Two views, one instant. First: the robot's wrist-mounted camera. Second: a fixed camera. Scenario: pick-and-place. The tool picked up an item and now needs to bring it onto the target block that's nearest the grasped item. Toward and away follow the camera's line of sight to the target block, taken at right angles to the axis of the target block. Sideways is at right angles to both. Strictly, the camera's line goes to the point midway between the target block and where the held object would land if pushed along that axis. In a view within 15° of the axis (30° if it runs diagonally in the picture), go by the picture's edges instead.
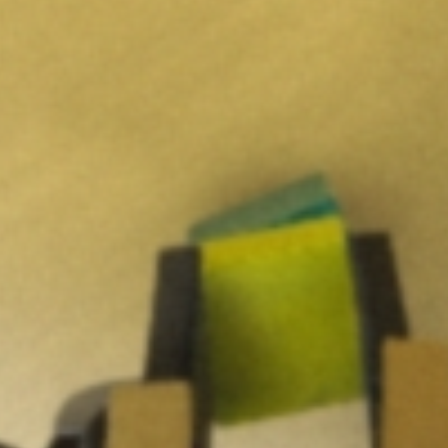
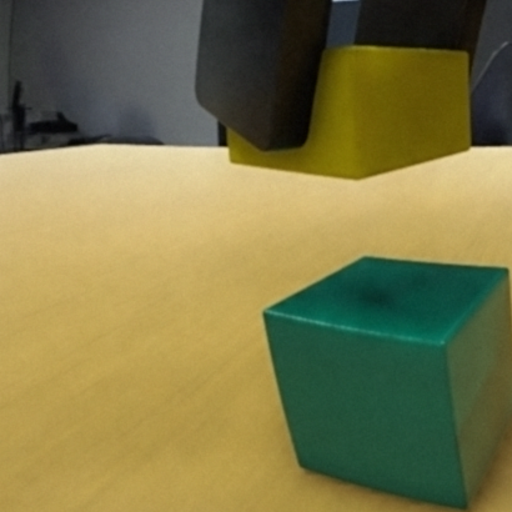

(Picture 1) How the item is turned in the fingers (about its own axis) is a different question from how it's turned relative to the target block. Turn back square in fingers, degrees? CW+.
+6°
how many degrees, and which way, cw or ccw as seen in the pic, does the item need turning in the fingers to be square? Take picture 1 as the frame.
6° cw
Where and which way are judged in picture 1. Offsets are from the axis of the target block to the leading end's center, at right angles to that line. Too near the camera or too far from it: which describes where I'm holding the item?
Too near the camera.
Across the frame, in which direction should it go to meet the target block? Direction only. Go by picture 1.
right
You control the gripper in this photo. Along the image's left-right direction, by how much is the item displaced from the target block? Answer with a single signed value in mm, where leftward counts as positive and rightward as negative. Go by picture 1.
+2 mm
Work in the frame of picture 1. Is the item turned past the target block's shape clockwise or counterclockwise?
clockwise
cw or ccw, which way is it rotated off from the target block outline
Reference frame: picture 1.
cw
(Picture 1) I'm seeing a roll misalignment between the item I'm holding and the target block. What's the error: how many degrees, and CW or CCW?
11° CW
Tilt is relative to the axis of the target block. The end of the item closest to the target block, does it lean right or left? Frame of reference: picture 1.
It leans right.
